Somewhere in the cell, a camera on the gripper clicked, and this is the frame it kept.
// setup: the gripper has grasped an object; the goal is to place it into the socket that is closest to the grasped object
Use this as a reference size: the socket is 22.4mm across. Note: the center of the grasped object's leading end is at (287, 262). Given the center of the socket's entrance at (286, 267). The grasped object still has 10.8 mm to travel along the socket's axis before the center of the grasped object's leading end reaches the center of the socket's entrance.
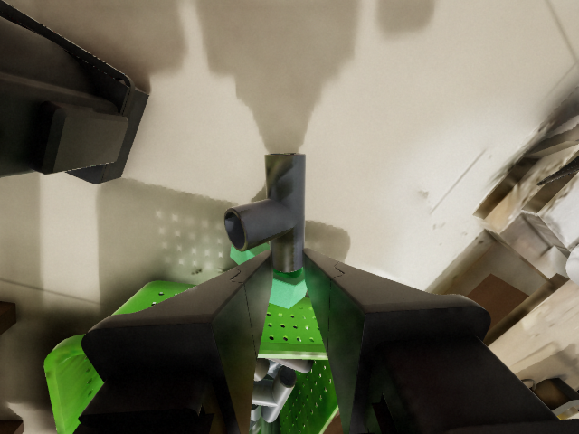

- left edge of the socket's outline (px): (271, 263)
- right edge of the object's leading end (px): (304, 263)
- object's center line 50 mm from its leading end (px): (285, 183)
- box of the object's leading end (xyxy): [270, 253, 304, 273]
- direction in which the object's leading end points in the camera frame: [0.02, 0.94, 0.35]
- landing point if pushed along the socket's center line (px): (283, 276)
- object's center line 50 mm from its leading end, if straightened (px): (307, 185)
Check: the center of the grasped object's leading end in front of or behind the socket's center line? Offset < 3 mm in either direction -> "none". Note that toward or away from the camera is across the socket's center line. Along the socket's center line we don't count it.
in front
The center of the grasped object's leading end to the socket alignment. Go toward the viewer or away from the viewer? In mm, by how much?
away, 10.1 mm
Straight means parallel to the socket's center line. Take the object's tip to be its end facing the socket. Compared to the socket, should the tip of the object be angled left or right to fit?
Left.
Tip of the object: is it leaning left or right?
Right.
